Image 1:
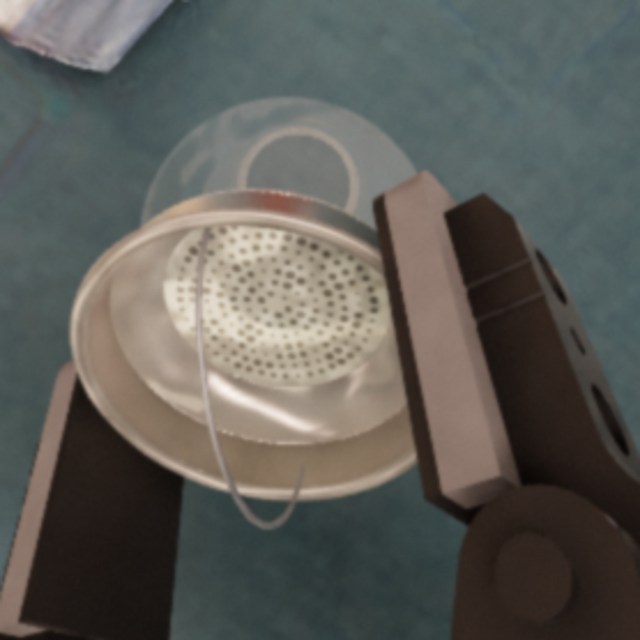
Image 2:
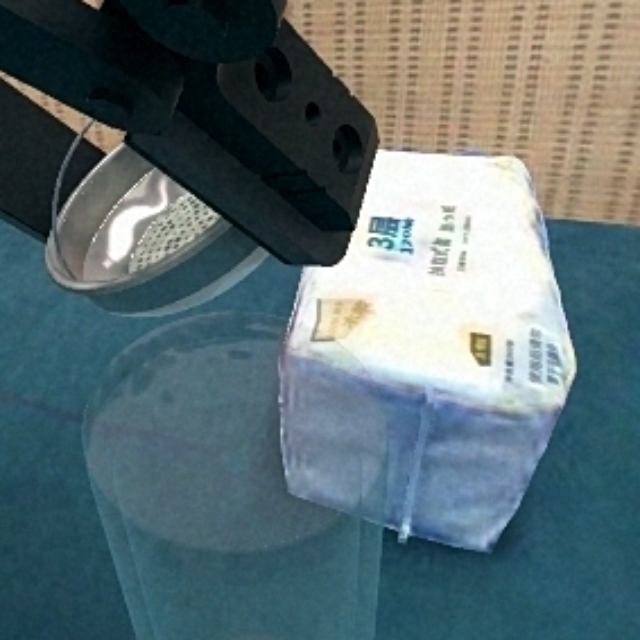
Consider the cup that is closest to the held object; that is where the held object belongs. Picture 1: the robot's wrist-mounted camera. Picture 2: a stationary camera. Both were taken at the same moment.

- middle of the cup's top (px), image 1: (286, 247)
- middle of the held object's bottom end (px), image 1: (274, 302)
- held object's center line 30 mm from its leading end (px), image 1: (234, 478)
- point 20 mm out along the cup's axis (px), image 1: (282, 265)
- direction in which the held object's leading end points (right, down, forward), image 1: [0.14, -0.51, 0.85]
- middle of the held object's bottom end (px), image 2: (206, 234)
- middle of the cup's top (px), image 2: (228, 408)
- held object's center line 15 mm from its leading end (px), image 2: (160, 176)
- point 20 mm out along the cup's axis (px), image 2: (220, 341)
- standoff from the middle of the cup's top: 47 mm
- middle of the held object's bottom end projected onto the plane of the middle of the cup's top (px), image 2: (225, 408)
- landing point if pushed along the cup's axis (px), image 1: (285, 249)

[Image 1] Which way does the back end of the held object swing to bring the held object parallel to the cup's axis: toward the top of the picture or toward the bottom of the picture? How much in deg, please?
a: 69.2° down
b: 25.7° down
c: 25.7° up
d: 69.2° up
c

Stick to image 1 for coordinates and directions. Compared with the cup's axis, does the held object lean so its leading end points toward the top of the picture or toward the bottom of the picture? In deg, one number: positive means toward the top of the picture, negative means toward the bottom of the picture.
25.7
